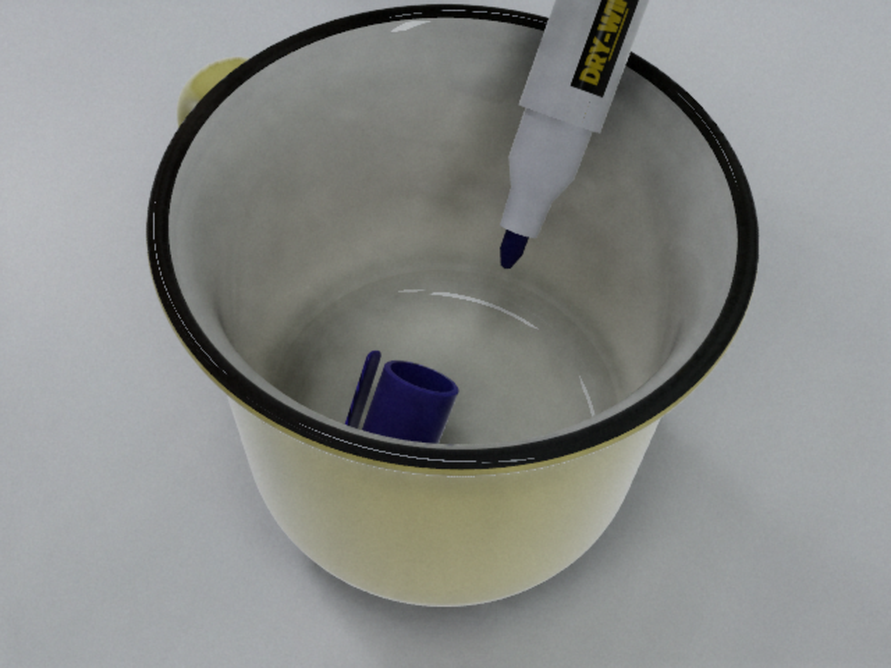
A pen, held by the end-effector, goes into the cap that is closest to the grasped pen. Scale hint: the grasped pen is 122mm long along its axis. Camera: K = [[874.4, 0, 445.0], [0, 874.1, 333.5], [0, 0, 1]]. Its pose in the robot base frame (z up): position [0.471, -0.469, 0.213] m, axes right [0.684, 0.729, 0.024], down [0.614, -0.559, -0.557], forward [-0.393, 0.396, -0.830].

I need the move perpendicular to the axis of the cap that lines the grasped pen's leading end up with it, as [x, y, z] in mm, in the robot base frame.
[-8.3, -1.3, -1.5]
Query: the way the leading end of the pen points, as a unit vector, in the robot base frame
[0.23, -0.63, -0.74]
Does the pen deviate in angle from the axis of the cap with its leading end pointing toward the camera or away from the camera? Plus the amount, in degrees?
away, 1.6°
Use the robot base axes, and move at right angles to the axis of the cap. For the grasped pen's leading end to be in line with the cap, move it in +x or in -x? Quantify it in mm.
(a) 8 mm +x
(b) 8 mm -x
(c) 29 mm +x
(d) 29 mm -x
b
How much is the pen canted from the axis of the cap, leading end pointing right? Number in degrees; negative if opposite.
1.0
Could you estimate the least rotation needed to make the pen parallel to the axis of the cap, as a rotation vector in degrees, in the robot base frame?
[-2, 0, 0]
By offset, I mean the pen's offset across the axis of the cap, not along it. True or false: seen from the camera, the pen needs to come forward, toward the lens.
False
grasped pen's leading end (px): (504, 269)
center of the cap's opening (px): (422, 376)
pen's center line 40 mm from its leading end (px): (582, 54)
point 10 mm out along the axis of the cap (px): (439, 330)
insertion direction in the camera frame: [-0.34, 0.91, 0.25]
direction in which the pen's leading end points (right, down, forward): [-0.32, 0.91, 0.28]
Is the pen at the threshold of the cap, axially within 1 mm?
no
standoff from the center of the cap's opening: 27 mm
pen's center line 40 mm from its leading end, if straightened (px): (586, 55)
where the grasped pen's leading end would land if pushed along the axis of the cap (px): (456, 396)
